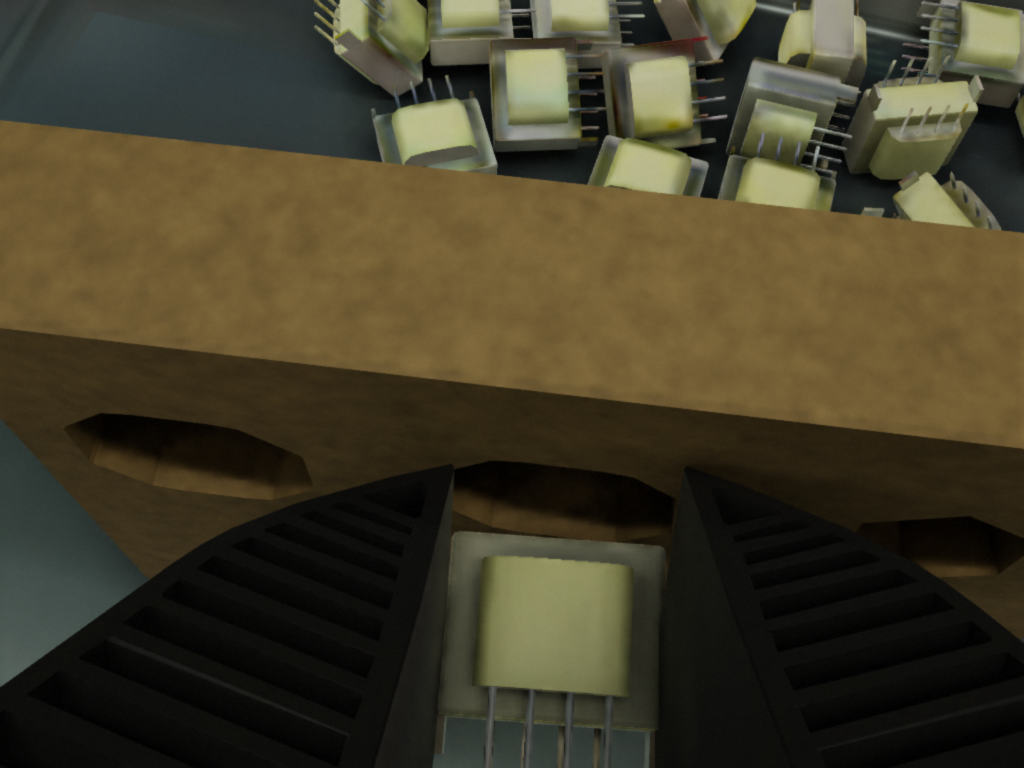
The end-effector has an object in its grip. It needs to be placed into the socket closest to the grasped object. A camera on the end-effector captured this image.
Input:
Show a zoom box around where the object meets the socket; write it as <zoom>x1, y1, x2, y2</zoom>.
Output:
<zoom>330, 288, 810, 768</zoom>
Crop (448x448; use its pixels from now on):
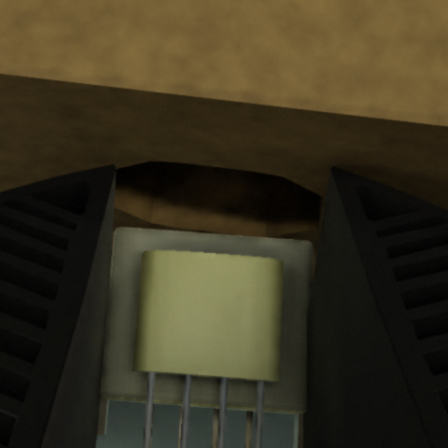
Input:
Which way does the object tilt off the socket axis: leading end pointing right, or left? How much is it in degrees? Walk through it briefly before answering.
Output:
Leading end at (212,238)
10 mm back along its center line: (205,352)
If it were straight, that would be at (200,348)
The difference has a component of 5.7 px right
At about 11.52 px/mm, that's 5.7 / 11.52 = 0.5 mm
Its rear end leans asin(0.5 / 10) = 3° that way, so its leading end points left
Final answer: 3 degrees left
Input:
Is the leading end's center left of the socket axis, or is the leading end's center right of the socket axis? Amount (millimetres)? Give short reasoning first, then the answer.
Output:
Leading end at (212,238), socket at (212,201)
Gap along the axis ≈ 3.5 mm
Pushed straight in, it lands at (216,202)
Its miss has a component of 4.3 px right
Scale that way ≈ 10.88 px/mm
Offset = 4.3 / 10.88 = 0.4 mm
Final answer: 0.4 mm right
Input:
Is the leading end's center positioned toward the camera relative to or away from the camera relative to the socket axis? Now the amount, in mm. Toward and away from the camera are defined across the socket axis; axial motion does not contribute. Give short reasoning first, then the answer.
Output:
Leading end at (212,238), socket at (212,201)
Gap along the axis ≈ 3.5 mm
Pushed straight in, it lands at (216,202)
Its miss has a component of 0.7 px away from the camera
Scale that way ≈ 3.93 px/mm
Offset = 0.7 / 3.93 = 0.2 mm
Final answer: 0.2 mm away
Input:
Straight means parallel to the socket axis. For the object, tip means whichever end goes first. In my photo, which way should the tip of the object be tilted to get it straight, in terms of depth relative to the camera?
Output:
Away from the camera
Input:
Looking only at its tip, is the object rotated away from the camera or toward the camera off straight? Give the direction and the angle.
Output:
Toward the camera, 9°
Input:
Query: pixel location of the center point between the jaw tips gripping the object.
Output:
(208,310)
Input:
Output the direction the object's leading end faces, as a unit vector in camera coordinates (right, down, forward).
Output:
[0.07, -0.95, 0.30]
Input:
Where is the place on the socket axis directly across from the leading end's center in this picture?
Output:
(208,237)
